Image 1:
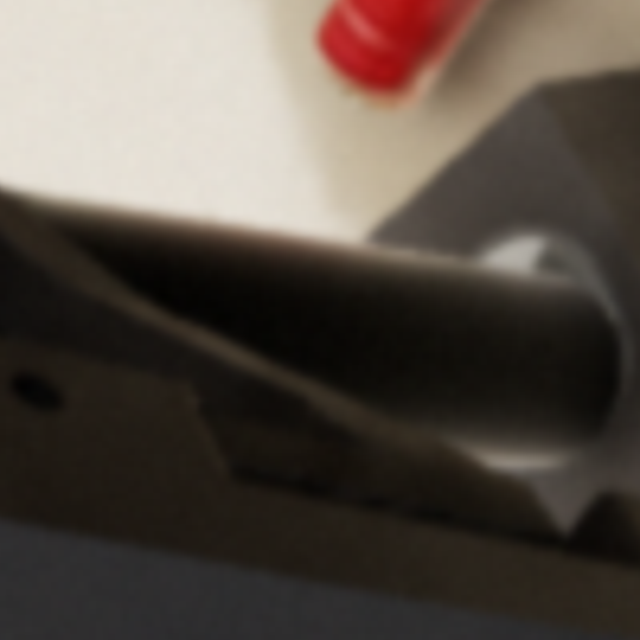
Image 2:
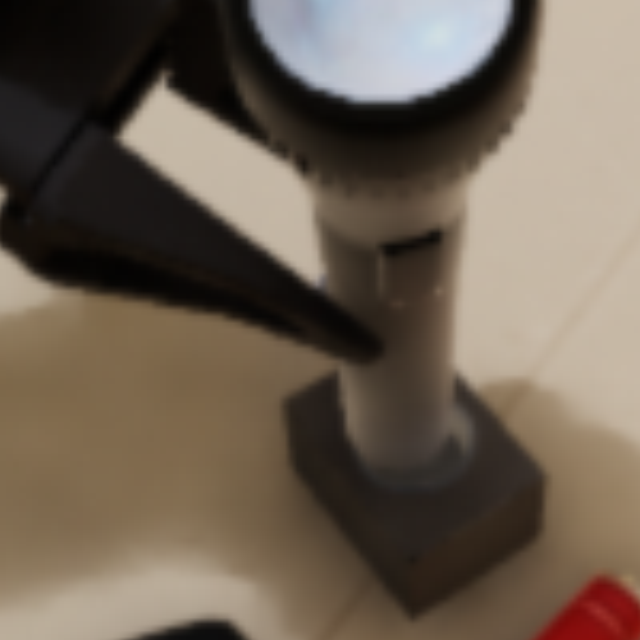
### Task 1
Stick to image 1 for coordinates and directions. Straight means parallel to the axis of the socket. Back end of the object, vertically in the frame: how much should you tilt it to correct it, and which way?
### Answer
14°, down

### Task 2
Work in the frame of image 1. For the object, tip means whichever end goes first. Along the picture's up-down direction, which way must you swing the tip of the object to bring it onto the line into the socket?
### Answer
Upward

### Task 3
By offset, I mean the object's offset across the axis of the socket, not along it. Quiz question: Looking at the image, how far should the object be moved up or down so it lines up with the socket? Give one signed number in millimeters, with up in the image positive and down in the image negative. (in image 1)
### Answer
+5 mm

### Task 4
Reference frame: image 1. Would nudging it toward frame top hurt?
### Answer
No

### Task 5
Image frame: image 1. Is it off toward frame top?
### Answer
No

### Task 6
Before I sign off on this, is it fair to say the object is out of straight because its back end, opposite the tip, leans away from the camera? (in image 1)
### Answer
No

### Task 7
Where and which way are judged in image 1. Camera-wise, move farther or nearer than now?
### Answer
Farther

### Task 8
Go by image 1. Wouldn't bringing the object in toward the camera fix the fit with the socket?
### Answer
No

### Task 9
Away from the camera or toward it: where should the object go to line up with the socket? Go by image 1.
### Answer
Away from it
